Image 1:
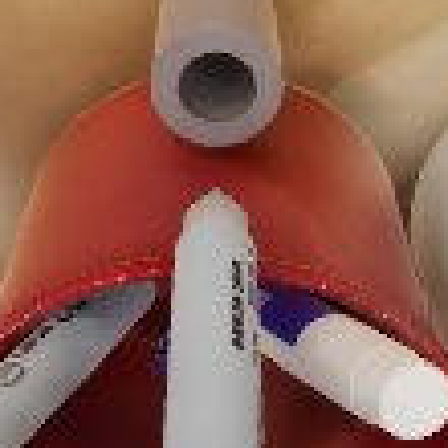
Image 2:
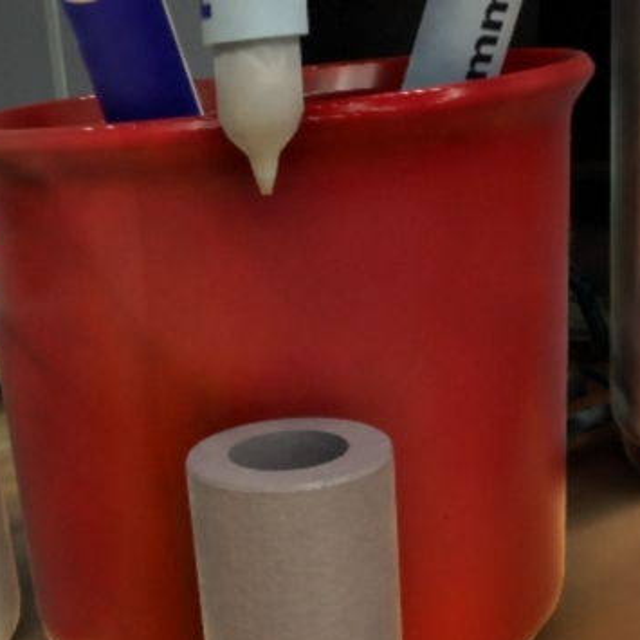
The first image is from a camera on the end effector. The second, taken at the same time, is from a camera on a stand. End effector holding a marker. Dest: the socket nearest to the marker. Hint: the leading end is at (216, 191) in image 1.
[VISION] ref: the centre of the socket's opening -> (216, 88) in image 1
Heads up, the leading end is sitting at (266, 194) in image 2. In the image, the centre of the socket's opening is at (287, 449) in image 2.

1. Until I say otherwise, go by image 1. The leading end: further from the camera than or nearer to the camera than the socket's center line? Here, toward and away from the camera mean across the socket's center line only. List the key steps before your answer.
Image 1: leading end at (216, 191), socket at (216, 88)
Image 2: leading end at (266, 194), socket at (287, 449)
Let g be the gap along the axis, d the offset away from image 1's camera, and s the offset to the right in image 1
s ≈ 0.0 mm
In image 1 it looks 15.1 mm out along the axis: 0.43 g + 0.9 d = 15.1
In image 2 it looks 26.5 mm out along the axis: 0.95 g + 0.33 d - 0.01 s = 26.5
Solving: g = 26.5 mm, d = 4.1 mm
Answer: further

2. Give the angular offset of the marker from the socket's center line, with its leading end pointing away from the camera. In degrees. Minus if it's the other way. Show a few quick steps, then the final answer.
If it were straight, the marker would be seen about 31° from end-on
It's seen about 33° from end-on
Its tail end leans 33 - 31 = 2° further from the camera, so its leading end points nearer to the camera
Answer: -2

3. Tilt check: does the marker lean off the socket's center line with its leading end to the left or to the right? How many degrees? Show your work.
Leading end at (216, 191)
30 mm back along its center line: (214, 325)
If it were straight, that would be at (216, 317)
The difference has a component of 1.5 px to the left
At about 8.36 px/mm, that's 1.5 / 8.36 = 0.2 mm
Its tail end leans asin(0.2 / 30) = 0° that way
Answer: 0°
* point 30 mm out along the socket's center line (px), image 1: (216, 178)
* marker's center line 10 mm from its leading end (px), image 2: (259, 92)
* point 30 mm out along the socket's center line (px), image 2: (265, 165)
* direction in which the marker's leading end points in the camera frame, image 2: [0.11, 0.94, 0.33]
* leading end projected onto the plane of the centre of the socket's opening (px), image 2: (285, 437)
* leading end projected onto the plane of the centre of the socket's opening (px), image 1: (216, 110)

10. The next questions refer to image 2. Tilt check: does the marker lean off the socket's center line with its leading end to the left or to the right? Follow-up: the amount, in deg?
0°
